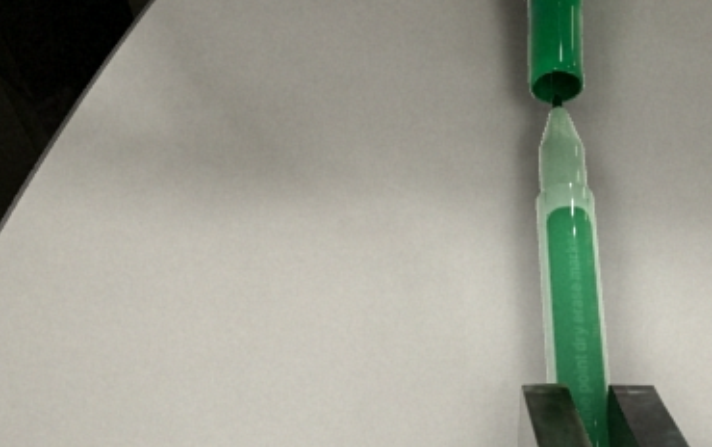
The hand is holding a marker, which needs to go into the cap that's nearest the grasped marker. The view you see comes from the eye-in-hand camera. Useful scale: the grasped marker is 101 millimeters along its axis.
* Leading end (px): (556, 90)
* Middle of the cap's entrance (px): (556, 86)
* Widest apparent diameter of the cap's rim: 47 px
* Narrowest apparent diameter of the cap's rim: 30 px
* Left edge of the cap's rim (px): (532, 89)
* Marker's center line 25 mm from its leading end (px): (564, 199)
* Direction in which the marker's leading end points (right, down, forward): [-0.01, -0.91, 0.41]
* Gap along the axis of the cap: 0.3 mm
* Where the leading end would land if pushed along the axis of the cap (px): (556, 89)
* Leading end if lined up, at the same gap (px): (556, 88)

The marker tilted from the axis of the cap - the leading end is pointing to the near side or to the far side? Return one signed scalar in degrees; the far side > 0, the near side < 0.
+3

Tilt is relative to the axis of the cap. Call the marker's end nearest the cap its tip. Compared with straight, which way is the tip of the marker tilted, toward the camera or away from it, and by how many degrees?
Away from the camera, 3°

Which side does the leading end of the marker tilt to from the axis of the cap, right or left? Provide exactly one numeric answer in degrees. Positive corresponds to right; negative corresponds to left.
-1
